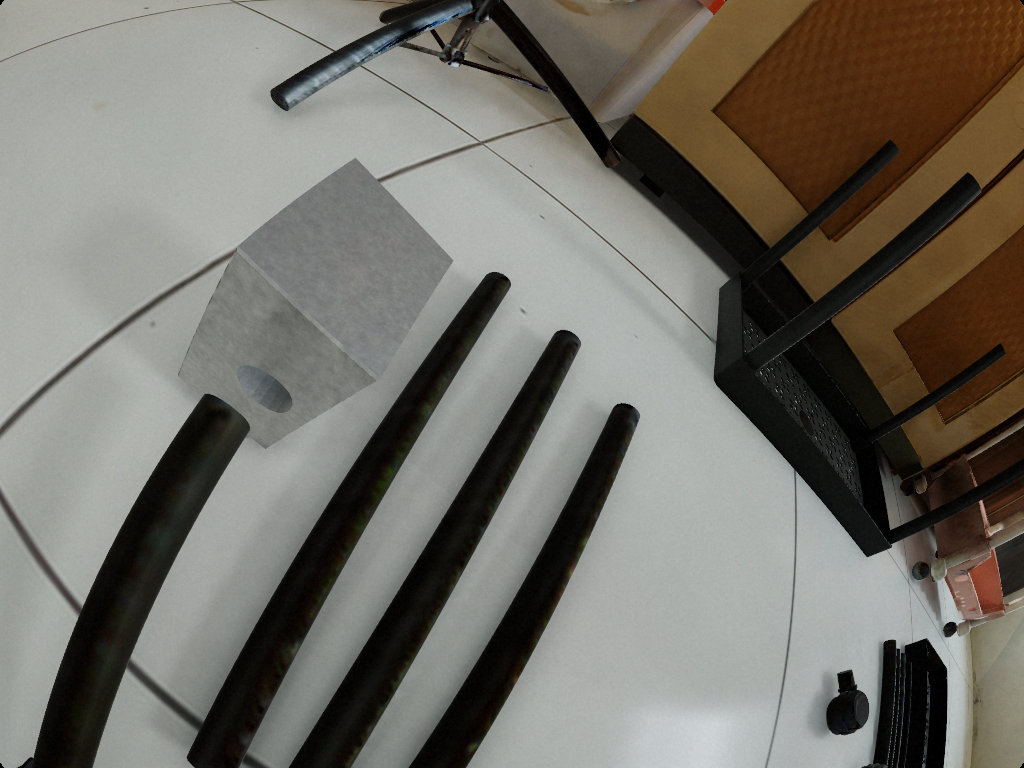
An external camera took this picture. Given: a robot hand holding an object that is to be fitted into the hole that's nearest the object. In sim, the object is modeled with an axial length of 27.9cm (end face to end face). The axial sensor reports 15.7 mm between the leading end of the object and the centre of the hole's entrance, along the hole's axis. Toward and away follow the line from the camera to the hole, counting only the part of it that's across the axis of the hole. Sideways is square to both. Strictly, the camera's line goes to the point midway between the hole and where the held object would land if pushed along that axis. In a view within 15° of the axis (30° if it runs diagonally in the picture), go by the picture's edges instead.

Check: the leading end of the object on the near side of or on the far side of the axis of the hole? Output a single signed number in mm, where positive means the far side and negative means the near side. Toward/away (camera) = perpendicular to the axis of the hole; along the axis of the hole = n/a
-4.2
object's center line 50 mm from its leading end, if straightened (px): [137, 560]

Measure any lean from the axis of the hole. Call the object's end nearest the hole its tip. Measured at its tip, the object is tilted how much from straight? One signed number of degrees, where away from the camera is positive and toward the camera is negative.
-5°

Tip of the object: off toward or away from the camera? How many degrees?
Toward, 5°
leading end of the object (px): [227, 413]
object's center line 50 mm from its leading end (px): [140, 560]
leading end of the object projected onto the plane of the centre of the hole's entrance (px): [255, 375]
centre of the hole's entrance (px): [264, 389]
